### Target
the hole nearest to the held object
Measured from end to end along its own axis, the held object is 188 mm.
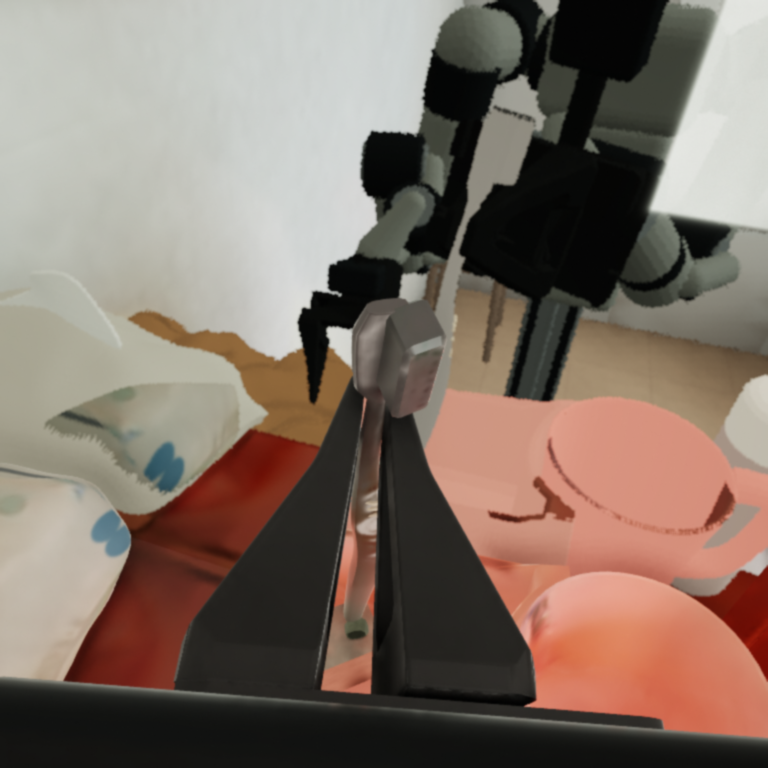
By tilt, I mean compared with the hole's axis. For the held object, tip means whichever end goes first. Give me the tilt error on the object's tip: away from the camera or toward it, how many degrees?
Away from the camera, 12°

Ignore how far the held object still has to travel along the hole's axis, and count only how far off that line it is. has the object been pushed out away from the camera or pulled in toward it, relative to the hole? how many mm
pushed out away from the camera, 3 mm

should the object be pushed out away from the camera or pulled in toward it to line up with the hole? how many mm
pulled in toward the camera, 3 mm

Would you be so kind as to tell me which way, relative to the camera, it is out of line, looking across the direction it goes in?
Away from the camera

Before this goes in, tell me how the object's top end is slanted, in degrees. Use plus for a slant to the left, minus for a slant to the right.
-3°

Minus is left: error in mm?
-2 mm

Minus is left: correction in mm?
2 mm

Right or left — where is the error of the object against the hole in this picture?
Left
